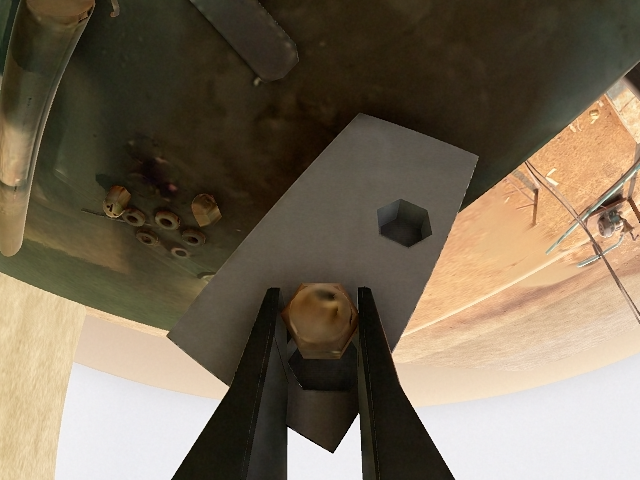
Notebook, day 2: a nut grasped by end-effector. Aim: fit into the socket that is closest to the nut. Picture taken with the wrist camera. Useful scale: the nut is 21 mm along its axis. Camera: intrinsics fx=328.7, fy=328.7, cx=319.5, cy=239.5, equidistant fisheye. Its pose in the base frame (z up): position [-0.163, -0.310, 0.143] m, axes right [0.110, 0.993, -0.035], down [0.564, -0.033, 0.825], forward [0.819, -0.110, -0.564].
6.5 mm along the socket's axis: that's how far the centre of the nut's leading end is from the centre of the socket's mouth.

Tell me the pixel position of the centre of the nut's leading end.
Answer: [322, 330]
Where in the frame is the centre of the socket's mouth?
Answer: [325, 354]
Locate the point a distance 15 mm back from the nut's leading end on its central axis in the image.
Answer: [320, 315]
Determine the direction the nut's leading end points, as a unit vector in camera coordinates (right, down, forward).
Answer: [0.04, 0.49, 0.87]
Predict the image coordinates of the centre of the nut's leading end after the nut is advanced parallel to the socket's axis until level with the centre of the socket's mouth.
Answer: [323, 337]
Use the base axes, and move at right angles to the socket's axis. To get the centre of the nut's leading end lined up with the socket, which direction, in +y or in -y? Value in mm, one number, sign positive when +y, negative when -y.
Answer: 0.9
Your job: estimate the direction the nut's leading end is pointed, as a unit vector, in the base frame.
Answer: [0.99, -0.07, -0.09]
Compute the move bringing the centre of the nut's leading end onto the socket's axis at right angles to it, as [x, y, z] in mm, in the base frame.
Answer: [0.1, 0.9, 5.2]
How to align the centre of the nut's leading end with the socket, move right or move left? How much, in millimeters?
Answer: 0.2 mm right
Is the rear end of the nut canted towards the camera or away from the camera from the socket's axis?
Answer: Towards
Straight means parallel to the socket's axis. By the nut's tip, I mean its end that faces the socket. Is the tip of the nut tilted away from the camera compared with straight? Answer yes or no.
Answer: yes
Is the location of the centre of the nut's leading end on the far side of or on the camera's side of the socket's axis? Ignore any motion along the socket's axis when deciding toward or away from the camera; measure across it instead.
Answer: Far side
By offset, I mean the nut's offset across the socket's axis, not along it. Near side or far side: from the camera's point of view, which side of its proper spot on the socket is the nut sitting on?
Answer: Far side
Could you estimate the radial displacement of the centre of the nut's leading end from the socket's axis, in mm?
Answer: 5.3
